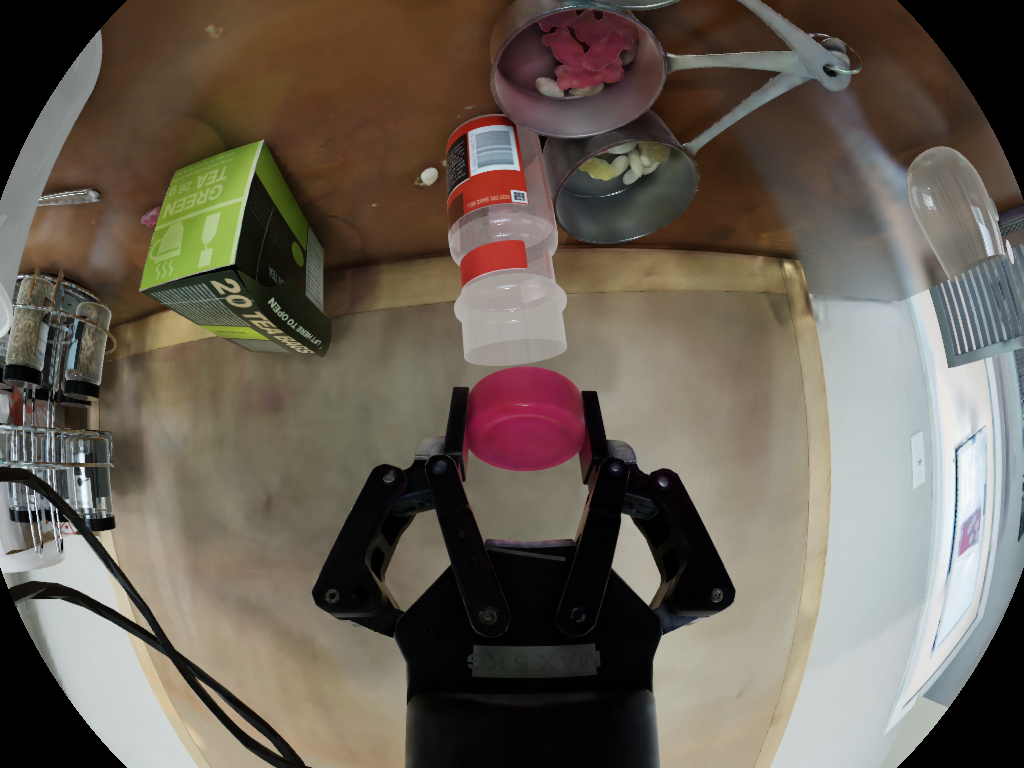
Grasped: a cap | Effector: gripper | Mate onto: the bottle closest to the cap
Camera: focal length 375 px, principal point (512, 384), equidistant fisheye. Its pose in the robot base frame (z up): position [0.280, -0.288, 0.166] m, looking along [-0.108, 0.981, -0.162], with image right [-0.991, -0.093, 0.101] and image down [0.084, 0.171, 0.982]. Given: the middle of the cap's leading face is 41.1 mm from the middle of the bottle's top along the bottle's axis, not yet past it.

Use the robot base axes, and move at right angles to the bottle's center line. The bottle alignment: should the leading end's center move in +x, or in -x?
+x
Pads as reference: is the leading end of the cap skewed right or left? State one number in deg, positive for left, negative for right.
-0.2
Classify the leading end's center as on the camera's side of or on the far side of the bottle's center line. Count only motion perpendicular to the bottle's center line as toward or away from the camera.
Far side
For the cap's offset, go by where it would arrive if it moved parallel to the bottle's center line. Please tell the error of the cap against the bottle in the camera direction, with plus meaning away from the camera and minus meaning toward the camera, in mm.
+11.0 mm
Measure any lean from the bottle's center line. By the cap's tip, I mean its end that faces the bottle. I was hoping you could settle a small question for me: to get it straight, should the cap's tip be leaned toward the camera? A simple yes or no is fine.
Yes
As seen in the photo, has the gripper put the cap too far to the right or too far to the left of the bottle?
It has put it too far to the right.
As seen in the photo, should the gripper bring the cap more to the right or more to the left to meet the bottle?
It should bring it more to the left.
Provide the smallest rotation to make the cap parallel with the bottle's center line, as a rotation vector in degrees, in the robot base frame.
[-33, -9, 0]
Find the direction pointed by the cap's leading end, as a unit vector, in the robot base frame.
[-0.15, 0.54, -0.83]
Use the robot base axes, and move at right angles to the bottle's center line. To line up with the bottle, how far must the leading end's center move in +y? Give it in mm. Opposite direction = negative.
-10.7
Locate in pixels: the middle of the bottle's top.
(511, 314)
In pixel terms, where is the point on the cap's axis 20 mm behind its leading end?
(525, 443)
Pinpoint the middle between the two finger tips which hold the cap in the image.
(524, 398)
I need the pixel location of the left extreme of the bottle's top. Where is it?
(457, 320)
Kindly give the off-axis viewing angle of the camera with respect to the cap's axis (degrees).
50.7°
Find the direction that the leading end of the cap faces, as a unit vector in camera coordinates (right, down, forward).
[0.01, -0.73, 0.68]
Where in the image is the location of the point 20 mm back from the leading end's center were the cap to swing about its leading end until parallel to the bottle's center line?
(529, 450)
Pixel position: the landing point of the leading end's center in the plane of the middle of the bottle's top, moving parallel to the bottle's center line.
(515, 321)
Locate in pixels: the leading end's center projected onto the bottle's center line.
(521, 405)
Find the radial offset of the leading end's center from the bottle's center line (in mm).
11.1 mm
